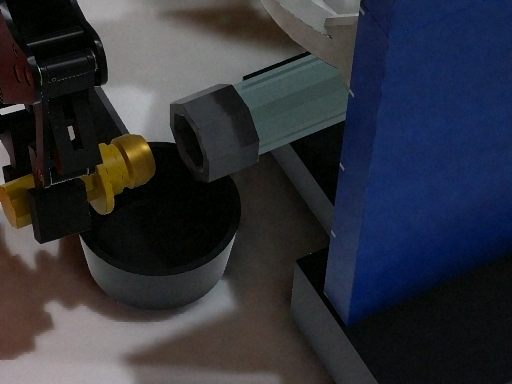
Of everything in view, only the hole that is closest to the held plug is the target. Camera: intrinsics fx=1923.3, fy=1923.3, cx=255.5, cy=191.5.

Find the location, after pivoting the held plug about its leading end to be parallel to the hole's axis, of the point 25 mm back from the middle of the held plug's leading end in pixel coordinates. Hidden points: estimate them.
[80, 181]
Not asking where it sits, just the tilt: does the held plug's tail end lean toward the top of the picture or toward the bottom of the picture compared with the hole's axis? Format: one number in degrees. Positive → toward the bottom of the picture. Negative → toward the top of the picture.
-1
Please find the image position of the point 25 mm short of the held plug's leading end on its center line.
[80, 179]
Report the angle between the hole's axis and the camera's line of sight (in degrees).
73
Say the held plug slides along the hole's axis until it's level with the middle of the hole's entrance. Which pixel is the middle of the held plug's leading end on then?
[187, 138]
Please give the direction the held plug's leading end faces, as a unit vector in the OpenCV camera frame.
[0.87, -0.35, 0.34]
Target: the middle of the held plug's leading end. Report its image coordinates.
[146, 154]
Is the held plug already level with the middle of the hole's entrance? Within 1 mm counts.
no
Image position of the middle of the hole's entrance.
[188, 143]
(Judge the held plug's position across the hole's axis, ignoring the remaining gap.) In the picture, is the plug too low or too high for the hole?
It's too high in the picture.
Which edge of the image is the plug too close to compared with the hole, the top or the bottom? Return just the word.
top
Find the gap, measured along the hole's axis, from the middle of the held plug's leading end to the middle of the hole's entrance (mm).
16
